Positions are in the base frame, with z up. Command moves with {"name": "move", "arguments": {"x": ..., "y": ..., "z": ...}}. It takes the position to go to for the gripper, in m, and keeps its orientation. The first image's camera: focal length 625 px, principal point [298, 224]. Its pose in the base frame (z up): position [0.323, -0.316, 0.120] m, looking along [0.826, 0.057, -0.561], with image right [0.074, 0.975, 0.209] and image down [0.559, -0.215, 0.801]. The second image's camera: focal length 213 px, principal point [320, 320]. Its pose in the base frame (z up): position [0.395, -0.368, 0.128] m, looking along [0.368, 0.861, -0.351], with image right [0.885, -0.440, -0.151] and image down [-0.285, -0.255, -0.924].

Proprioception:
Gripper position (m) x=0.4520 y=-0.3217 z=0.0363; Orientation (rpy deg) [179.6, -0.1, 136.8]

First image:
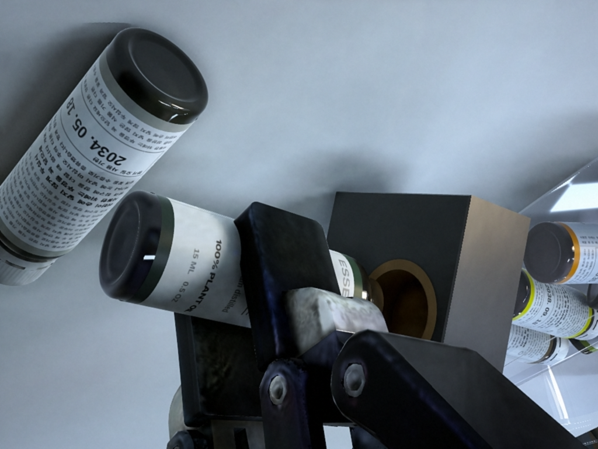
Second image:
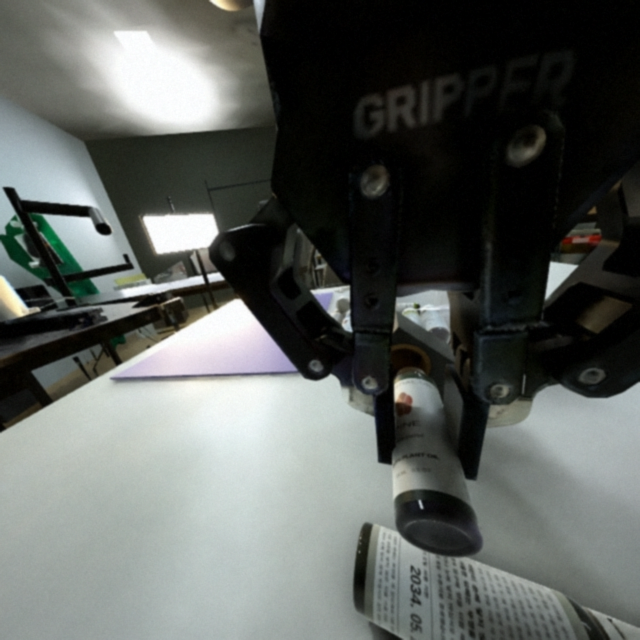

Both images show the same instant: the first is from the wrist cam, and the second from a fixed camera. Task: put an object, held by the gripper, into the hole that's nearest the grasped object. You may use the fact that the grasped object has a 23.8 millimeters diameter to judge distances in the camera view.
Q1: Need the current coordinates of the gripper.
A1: x=0.4520 y=-0.3217 z=0.0363
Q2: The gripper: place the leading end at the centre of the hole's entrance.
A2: {"name": "move", "arguments": {"x": 0.4547, "y": -0.3139, "z": 0.0392}}
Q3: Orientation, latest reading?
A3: [179.6, -0.1, 136.8]
